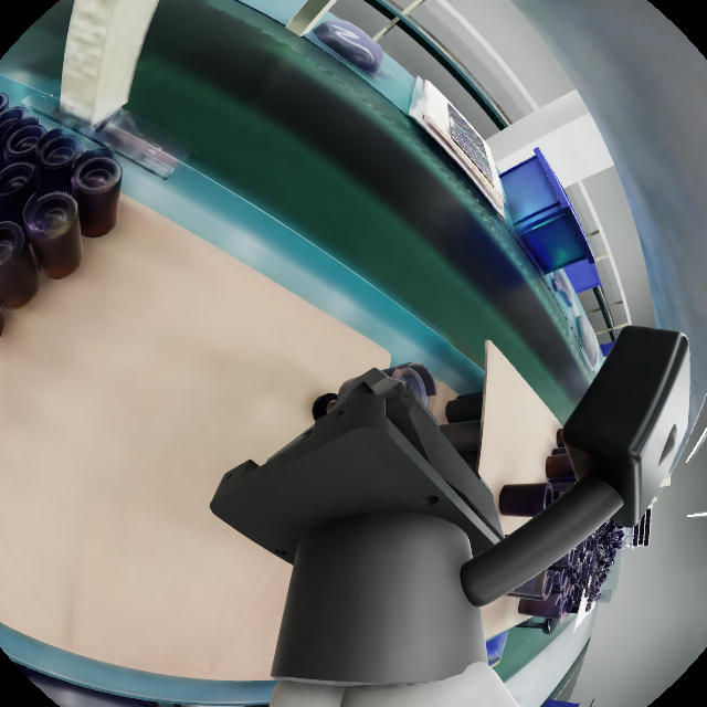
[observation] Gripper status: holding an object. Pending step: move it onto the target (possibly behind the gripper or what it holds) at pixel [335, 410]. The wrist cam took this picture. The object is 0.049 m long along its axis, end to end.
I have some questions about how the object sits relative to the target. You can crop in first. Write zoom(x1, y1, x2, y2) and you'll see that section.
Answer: zoom(260, 310, 440, 490)
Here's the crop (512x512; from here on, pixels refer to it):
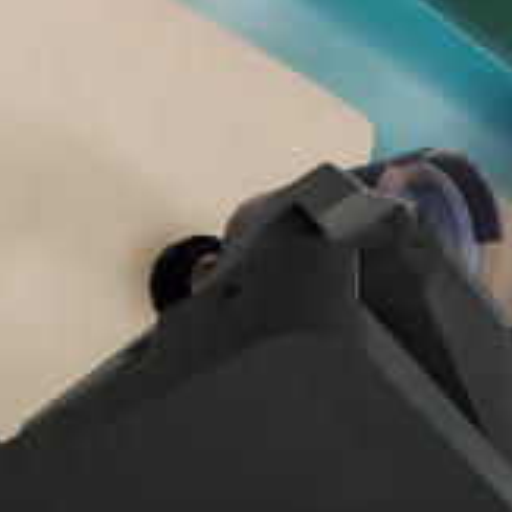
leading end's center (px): (275,262)
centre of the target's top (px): (216,283)
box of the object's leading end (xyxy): [218, 193, 326, 332]
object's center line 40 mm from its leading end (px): (415,236)
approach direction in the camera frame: [-0.62, 0.24, 0.74]
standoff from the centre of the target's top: 26.7 mm
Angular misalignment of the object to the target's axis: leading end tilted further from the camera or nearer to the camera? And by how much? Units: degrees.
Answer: nearer, 0.8°
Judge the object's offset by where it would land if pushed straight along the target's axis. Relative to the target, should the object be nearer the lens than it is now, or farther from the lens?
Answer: Farther
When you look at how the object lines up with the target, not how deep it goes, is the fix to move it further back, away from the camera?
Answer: Yes
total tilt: 1.0°
